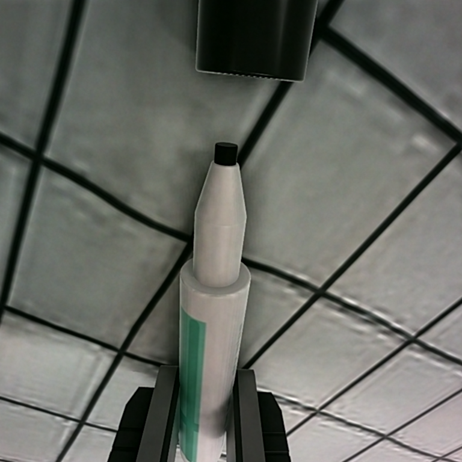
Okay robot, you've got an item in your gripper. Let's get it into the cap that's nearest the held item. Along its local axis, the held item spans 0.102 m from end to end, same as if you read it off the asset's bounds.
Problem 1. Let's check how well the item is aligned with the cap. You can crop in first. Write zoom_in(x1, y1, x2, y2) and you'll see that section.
zoom_in(110, 60, 380, 330)
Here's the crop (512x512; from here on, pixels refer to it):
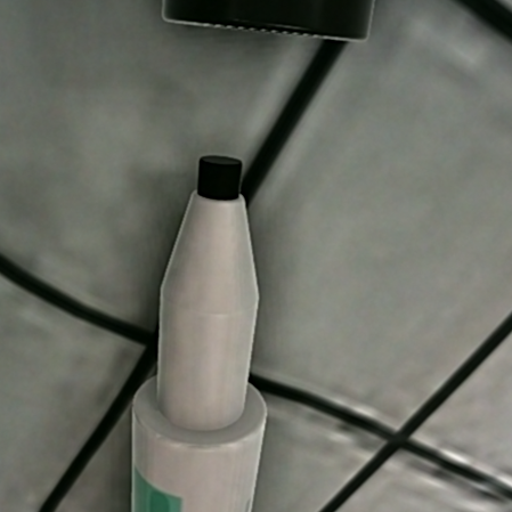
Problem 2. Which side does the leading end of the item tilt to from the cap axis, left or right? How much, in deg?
Right, 0.1°
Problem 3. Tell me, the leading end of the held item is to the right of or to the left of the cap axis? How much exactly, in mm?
Left, 2.6 mm
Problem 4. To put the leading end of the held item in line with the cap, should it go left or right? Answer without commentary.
Right
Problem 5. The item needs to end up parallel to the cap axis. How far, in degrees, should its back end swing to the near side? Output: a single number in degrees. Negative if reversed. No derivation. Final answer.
-0.9
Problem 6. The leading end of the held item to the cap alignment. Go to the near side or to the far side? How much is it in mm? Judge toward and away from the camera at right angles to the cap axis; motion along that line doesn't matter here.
Unclear from this view: somewhere between 12.0 mm to the near side and 1.0 mm to the far side. A closer look or another angle would help.
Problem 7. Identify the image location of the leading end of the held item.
x=221, y=159
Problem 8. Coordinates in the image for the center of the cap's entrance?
x=264, y=31
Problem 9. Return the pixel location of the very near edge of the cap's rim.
x=266, y=30
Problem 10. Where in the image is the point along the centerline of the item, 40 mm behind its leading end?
x=193, y=483
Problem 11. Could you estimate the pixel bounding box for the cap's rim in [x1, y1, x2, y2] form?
[199, 24, 329, 38]
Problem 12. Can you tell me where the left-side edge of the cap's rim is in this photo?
x=199, y=24
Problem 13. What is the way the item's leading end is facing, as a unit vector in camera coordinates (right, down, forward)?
[0.09, -0.88, -0.47]
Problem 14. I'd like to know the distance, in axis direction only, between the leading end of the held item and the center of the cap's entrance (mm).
10.4 mm
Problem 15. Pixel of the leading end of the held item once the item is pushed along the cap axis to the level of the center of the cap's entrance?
x=231, y=28
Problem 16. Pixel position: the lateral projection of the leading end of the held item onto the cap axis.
x=249, y=166
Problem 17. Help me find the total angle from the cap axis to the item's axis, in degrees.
0.9°
